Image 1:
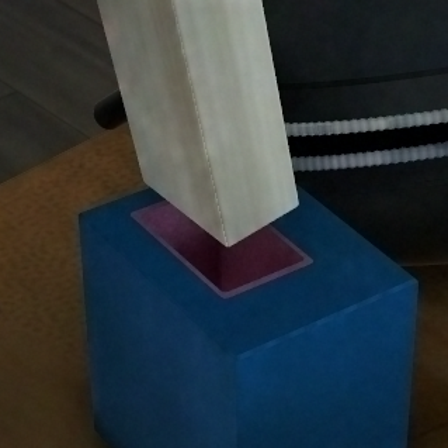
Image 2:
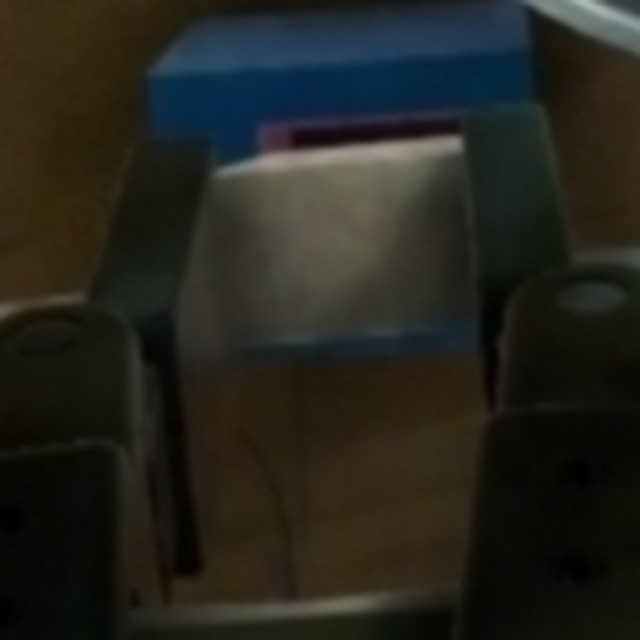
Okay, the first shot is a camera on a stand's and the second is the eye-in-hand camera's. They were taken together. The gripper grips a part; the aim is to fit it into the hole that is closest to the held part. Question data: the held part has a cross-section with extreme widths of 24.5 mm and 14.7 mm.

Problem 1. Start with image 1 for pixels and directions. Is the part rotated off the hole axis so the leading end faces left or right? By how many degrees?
Right, 9.2°
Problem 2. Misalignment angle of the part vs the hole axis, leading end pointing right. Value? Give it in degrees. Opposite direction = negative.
9.2
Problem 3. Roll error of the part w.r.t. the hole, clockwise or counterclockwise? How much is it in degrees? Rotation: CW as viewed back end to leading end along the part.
Counterclockwise, 1.3°
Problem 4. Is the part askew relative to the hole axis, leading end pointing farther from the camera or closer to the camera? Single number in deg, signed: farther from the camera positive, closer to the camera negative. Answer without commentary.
4.3
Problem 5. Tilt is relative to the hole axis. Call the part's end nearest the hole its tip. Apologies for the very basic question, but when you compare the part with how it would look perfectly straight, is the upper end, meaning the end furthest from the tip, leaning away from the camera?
No
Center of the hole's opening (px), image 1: [220, 237]
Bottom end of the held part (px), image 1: [220, 194]
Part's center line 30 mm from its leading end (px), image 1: [186, 41]
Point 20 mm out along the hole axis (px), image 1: [219, 135]
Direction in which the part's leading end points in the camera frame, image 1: [0.09, 0.72, 0.69]
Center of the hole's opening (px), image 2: [380, 189]
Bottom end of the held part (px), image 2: [377, 206]
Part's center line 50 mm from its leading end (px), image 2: [358, 232]
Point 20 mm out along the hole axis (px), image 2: [372, 228]
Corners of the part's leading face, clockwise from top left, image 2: [268, 153], [475, 133], [487, 259], [279, 278]
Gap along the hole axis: 9 mm
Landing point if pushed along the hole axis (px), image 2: [380, 190]
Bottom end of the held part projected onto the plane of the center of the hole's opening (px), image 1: [221, 237]
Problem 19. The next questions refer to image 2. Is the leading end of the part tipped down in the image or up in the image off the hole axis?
Down
